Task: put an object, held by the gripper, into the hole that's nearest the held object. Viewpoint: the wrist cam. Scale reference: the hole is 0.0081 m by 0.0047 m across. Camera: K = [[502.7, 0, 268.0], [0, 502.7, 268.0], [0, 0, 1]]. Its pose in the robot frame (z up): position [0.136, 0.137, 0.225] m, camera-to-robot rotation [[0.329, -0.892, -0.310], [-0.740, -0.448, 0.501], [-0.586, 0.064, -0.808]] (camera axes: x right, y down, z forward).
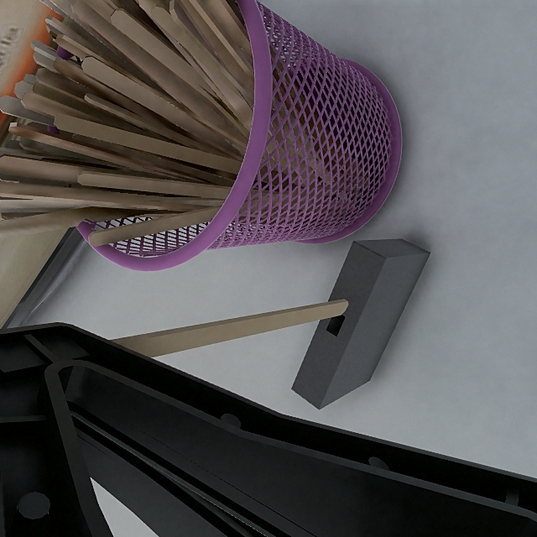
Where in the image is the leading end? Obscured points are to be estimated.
(345, 306)
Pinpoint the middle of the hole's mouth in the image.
(335, 323)
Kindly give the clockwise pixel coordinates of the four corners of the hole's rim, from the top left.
(334, 310), (345, 316), (336, 337), (326, 330)
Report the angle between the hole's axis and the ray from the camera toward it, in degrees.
30
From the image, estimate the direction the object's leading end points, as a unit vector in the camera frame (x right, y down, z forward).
[0.60, -0.04, 0.80]
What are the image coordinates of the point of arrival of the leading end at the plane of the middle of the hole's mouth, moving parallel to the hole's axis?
(379, 297)
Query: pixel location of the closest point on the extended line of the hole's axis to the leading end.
(297, 335)
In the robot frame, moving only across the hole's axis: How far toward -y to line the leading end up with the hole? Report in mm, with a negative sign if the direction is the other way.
-10.4
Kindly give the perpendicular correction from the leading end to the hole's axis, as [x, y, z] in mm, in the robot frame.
[-16.1, 10.4, 0.0]
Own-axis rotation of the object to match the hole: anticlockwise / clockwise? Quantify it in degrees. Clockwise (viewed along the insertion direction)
4 degrees anticlockwise
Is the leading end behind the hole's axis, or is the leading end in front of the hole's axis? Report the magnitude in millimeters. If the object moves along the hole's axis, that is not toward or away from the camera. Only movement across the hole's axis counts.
18.7 mm in front
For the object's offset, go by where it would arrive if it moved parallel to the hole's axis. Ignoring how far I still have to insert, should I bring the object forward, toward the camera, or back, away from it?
I should bring it back.
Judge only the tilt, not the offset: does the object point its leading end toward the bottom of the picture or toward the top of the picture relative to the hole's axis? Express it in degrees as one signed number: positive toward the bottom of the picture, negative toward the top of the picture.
+2
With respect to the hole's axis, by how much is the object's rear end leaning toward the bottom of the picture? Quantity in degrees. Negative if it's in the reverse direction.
-2
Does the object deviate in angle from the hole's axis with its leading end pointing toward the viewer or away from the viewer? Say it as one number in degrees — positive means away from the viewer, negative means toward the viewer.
-1
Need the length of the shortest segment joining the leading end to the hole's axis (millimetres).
19.2
